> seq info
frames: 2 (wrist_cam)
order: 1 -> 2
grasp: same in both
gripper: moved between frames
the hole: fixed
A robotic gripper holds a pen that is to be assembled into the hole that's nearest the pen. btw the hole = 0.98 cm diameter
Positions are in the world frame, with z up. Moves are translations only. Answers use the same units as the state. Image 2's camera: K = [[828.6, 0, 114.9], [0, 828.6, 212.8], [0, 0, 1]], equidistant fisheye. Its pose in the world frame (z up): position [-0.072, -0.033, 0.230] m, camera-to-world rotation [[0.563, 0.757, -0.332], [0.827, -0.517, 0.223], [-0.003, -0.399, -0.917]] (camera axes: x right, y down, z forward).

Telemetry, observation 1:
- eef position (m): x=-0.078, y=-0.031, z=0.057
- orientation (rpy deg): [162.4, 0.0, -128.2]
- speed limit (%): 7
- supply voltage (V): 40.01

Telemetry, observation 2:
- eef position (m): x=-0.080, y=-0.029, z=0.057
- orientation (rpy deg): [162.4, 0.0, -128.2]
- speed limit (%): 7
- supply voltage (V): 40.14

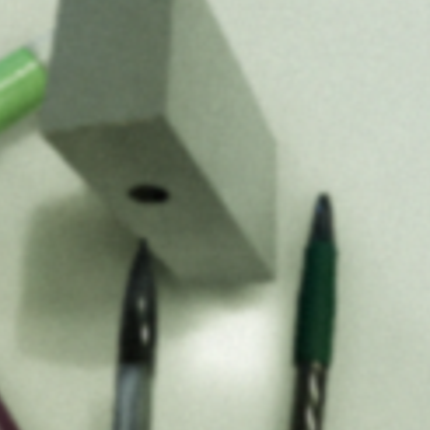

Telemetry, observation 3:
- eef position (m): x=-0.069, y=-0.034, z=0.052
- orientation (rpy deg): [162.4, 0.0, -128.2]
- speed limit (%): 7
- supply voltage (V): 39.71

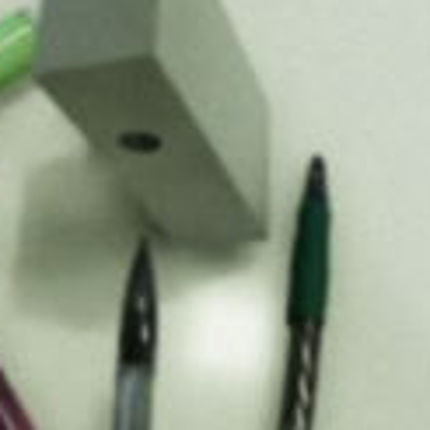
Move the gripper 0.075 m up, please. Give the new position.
x=-0.069, y=-0.034, z=0.127
